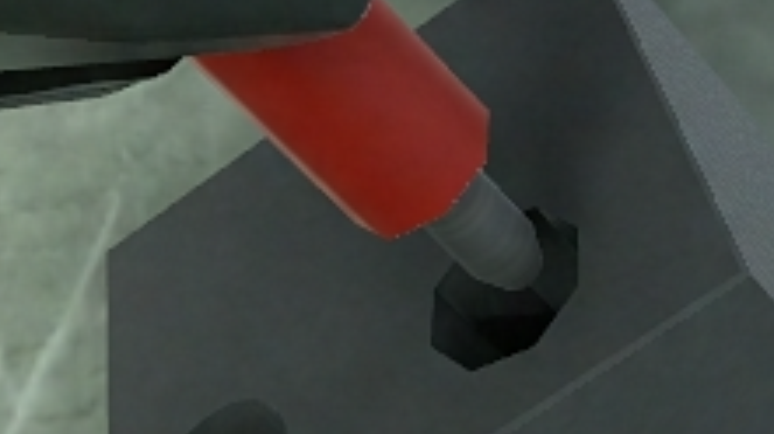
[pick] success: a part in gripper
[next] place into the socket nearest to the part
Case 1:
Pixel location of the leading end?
(524, 271)
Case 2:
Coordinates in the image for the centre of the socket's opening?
(503, 286)
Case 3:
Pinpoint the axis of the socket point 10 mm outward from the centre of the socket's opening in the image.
(428, 213)
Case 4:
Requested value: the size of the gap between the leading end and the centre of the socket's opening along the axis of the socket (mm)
2.0
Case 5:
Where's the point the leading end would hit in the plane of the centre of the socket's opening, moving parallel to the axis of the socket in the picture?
(539, 286)
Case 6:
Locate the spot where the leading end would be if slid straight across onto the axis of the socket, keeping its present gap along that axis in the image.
(489, 272)
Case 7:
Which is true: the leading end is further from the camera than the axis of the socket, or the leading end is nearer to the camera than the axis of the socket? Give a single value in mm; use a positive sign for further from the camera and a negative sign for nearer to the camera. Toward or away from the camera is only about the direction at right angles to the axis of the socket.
-3.1
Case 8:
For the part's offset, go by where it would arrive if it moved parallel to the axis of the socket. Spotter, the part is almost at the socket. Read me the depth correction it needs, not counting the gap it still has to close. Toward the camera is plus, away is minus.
-3.1 mm
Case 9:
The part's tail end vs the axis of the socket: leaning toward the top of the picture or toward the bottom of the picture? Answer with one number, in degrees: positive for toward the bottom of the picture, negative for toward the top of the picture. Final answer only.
0
